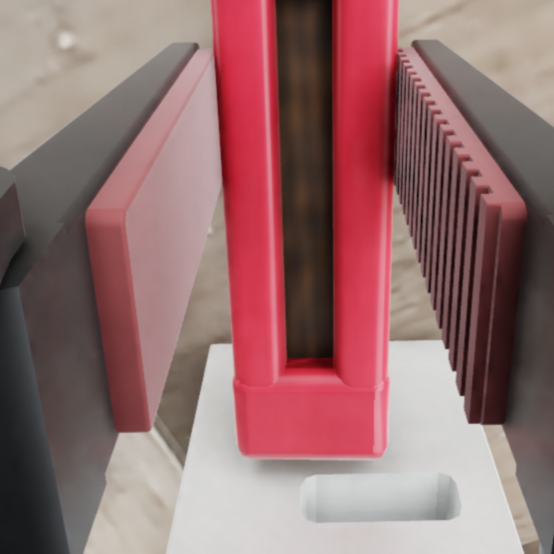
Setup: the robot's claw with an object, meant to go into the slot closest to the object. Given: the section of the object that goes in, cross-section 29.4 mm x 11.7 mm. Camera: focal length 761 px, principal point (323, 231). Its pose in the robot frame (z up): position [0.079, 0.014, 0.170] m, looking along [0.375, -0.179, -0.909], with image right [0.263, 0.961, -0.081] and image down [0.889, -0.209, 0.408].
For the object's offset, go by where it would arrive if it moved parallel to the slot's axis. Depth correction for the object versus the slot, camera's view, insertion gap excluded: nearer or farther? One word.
nearer

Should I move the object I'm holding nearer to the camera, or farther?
I should move it nearer.

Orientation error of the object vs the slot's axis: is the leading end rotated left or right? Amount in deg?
0°

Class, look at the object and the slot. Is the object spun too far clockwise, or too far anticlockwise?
clockwise

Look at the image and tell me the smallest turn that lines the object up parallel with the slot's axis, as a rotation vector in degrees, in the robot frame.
[0, 1, 0]

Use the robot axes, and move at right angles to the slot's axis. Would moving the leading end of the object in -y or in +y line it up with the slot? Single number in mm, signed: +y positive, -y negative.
13.1

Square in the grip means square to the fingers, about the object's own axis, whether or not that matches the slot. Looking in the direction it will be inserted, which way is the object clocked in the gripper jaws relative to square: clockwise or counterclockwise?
Clockwise

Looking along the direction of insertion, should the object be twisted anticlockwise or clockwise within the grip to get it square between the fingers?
anticlockwise

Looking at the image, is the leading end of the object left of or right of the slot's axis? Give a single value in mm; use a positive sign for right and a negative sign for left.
-13.2

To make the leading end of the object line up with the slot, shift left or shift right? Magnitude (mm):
Right, 13.2 mm

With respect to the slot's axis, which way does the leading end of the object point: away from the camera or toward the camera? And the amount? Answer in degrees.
Toward, 1°

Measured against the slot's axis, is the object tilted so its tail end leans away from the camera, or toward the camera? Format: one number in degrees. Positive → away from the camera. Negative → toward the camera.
1

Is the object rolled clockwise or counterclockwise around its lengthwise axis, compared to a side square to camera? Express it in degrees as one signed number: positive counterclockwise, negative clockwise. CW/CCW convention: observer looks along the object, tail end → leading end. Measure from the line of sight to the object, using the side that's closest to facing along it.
-3

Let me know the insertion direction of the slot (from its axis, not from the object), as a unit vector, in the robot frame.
[0.97, -0.26, 0.00]

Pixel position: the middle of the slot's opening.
(379, 496)

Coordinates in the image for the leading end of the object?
(312, 446)

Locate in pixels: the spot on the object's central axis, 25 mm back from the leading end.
(310, 337)

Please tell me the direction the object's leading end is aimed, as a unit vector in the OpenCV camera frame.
[0.01, 0.92, 0.39]

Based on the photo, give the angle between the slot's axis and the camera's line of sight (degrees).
47°

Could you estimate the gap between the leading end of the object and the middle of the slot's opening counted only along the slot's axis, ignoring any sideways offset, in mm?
5.6 mm

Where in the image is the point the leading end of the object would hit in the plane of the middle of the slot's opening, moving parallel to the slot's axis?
(313, 468)
